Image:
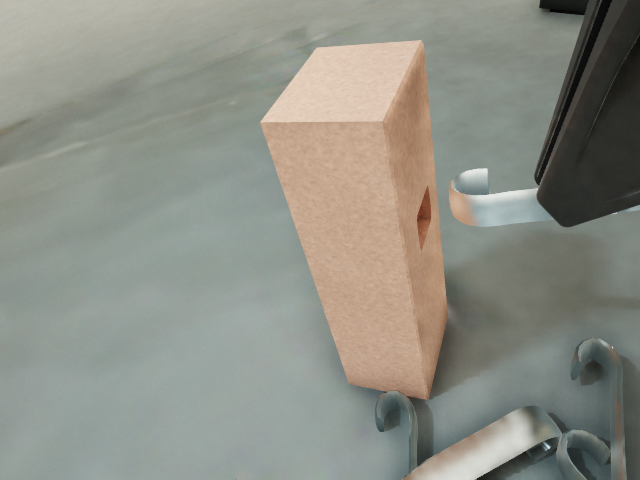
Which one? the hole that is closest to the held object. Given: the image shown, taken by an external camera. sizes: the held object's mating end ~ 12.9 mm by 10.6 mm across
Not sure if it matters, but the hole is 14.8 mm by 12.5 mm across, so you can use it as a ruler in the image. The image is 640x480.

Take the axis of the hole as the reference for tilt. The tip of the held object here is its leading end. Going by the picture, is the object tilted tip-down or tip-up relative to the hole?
tip-down
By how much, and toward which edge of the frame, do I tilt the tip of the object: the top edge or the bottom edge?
8.6° toward the top edge
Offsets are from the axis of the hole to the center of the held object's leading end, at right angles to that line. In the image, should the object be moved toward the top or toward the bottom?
Bottom
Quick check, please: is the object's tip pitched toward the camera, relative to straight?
Yes
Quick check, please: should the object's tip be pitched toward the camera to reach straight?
No
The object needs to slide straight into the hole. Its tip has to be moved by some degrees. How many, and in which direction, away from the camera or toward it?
2.2 degrees, away from the camera.
